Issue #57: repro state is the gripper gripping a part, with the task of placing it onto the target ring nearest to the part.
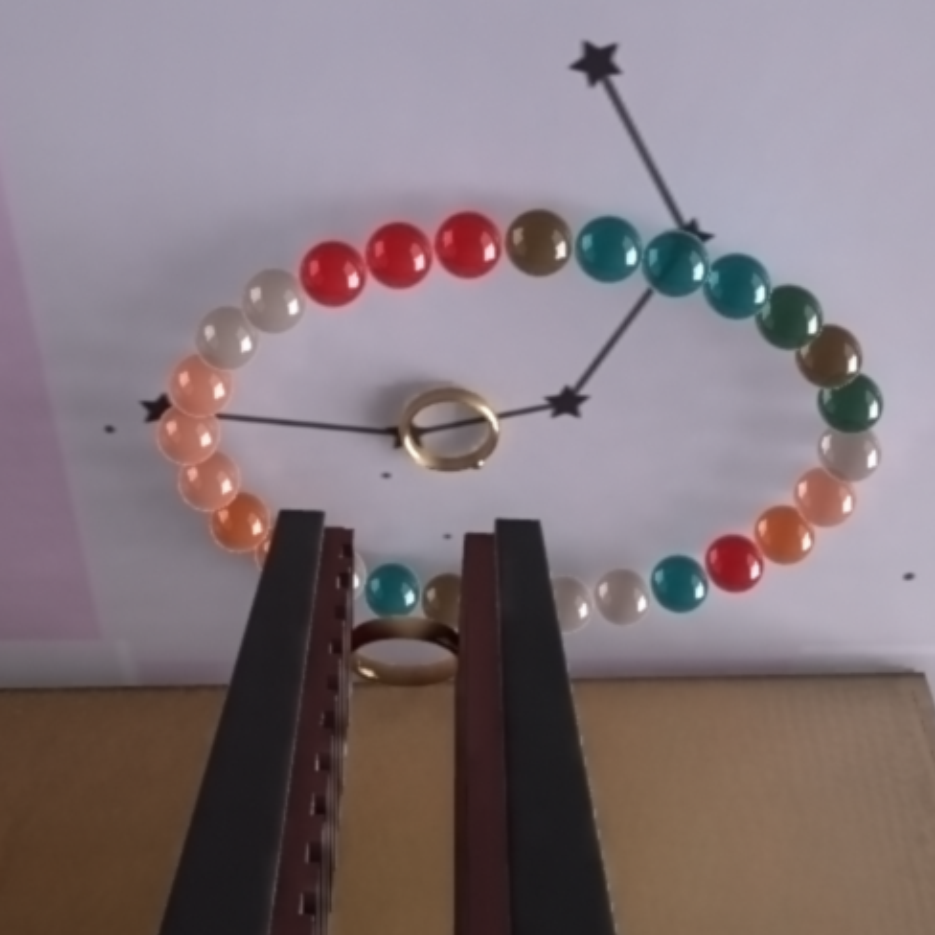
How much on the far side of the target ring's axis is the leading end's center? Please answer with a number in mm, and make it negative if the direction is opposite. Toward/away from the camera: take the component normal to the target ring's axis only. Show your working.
Leading end at [401, 641], target ring at [451, 438]
Gap along the axis ≈ 32.5 mm
Pushed straight on, it lands at [408, 437]
Its miss has a component of 1.1 px toward the camera
Scale that way ≈ 6.15 px/mm
Offset = 1.1 / 6.15 = 0.2 mm
Final answer: -0.2
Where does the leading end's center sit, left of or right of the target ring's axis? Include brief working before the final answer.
Leading end at [401, 641], target ring at [451, 438]
Gap along the axis ≈ 32.5 mm
Pushed straight on, it lands at [408, 437]
Its miss has a component of 42.8 px left
Scale that way ≈ 8.0 px/mm
Offset = 42.8 / 8.0 = 5.4 mm
Final answer: left
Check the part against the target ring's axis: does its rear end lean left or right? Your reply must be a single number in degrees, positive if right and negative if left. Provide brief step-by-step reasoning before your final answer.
Leading end at [401, 641]
10 mm back along its center line: [397, 737]
If it were straight, that would be at [399, 723]
The difference has a component of 2.2 px left
At about 10.25 px/mm, that's 2.2 / 10.25 = 0.2 mm
Its rear end leans asin(0.2 / 10) = 1° that way, so its leading end points right
Final answer: -1
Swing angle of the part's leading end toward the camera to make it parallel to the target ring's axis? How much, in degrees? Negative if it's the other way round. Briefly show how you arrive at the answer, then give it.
Leading end at [401, 641]
10 mm back along its center line: [397, 737]
If it were straight, that would be at [399, 723]
The difference has a component of 17.9 px away from the camera
At about 6.6 px/mm, that's 17.9 / 6.6 = 2.7 mm
Its rear end leans asin(2.7 / 10) = 16° that way, so its leading end points toward the camera
Final answer: -16
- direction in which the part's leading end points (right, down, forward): [0.02, -0.75, 0.66]
